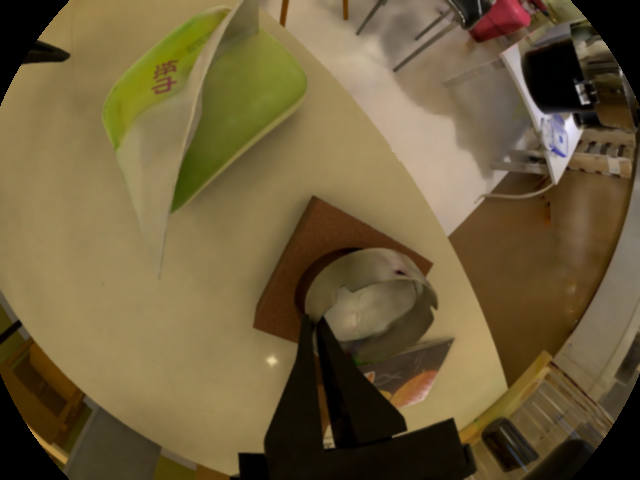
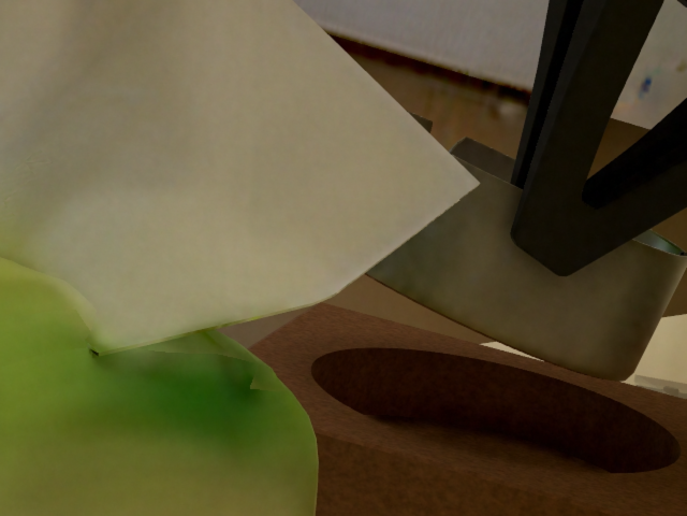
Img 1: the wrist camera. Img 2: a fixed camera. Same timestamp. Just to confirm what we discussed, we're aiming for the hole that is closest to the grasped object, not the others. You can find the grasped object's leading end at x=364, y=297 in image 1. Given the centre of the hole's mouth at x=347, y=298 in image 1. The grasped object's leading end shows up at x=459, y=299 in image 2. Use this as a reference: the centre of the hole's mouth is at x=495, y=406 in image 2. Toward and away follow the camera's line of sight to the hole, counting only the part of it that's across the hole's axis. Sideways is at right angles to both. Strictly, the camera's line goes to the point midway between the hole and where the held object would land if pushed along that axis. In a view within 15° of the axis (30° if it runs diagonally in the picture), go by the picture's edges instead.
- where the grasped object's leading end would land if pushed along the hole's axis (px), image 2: x=438, y=392
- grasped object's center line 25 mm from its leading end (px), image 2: x=509, y=195
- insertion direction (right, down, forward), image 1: [-0.15, -0.27, 0.95]
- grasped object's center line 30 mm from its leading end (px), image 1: x=378, y=330
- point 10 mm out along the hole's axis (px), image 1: x=351, y=304
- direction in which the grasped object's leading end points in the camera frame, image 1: [-0.15, -0.49, 0.86]
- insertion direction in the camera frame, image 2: [-0.21, 0.96, 0.20]
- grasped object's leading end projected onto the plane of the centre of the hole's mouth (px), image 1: x=355, y=284
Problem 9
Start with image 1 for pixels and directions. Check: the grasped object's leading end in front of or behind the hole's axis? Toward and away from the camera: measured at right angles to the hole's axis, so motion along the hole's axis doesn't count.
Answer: in front
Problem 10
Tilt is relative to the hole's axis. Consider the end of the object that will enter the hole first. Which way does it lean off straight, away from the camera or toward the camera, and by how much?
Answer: Toward the camera, 12°
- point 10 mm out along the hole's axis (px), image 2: x=505, y=363
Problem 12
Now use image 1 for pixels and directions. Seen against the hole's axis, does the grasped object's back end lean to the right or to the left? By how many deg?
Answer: left, 7°
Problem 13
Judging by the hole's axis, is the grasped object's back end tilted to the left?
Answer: yes
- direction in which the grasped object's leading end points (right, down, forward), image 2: [-0.43, 0.89, 0.13]
